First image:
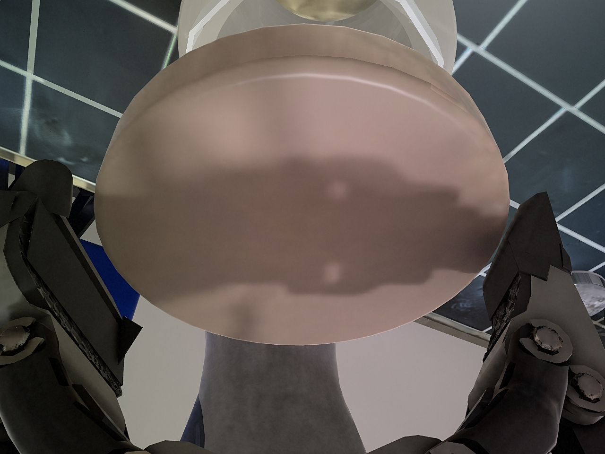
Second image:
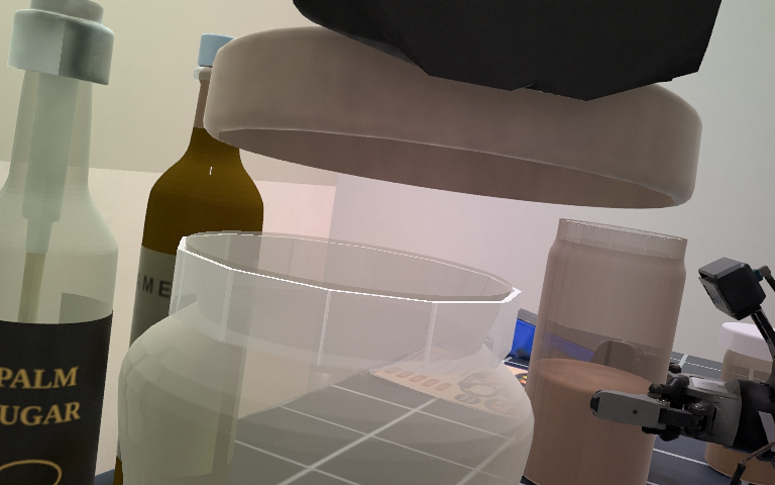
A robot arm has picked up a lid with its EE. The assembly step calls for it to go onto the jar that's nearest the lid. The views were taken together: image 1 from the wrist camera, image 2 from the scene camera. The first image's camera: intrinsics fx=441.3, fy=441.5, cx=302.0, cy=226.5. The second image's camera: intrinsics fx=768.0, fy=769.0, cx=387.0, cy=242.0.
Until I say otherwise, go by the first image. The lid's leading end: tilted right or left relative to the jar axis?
Left
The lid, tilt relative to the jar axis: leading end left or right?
Left
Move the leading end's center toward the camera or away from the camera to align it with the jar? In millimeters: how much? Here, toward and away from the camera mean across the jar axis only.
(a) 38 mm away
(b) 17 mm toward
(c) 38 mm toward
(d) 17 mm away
b
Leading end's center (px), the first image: [301, 205]
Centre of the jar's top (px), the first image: [310, 110]
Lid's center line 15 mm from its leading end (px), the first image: [303, 244]
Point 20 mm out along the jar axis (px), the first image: [306, 151]
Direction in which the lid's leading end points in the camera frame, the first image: [-0.03, -0.73, 0.68]
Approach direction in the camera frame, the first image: [0.07, -0.73, 0.68]
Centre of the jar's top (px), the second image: [350, 263]
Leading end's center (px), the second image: [441, 174]
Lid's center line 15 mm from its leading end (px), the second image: [451, 108]
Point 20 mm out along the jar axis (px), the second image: [363, 176]
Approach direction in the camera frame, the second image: [-0.15, 0.98, 0.10]
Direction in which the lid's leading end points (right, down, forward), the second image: [-0.15, 0.99, 0.01]
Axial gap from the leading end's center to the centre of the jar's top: 23 mm
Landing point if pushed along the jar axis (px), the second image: [425, 274]
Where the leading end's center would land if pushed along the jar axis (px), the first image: [306, 156]
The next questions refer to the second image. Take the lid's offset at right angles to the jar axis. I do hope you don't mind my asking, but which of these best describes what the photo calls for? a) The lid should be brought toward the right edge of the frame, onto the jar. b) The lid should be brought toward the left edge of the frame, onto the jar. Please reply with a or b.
b
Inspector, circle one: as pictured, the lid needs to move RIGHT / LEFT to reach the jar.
Left
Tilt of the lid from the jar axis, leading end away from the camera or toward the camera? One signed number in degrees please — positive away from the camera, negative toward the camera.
-5
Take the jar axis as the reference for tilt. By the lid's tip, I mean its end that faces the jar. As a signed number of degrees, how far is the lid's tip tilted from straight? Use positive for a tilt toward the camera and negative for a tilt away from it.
+5°
